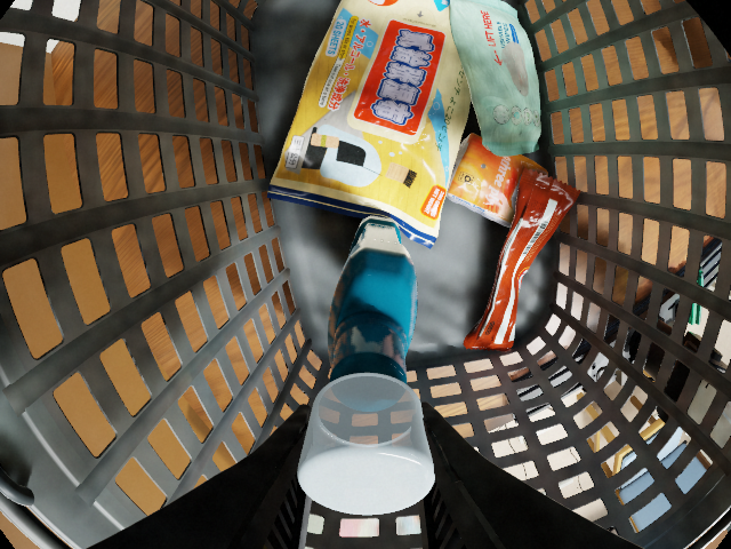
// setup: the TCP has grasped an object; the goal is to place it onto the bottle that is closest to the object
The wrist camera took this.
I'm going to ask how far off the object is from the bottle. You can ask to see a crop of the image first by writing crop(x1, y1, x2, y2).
crop(220, 320, 430, 530)
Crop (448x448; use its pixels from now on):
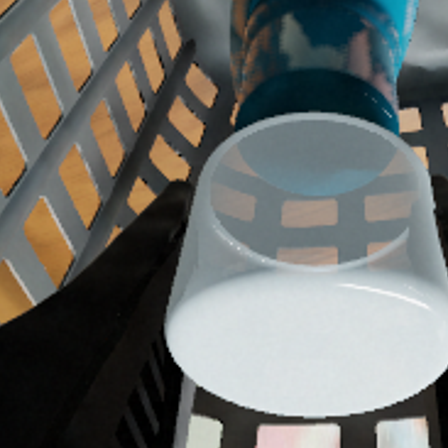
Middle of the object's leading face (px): [314, 200]
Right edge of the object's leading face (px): [430, 201]
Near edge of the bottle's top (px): [319, 72]
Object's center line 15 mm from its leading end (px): [313, 281]
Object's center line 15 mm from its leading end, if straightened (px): [311, 281]
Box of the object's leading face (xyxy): [198, 110, 431, 272]
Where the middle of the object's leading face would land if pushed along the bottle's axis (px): [317, 149]
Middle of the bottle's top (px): [316, 141]
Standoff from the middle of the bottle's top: 1.17 cm
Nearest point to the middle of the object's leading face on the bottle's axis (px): [314, 193]
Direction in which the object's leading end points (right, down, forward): [0.02, -0.32, 0.95]

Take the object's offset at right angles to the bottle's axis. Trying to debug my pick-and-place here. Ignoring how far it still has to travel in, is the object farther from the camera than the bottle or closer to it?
Farther
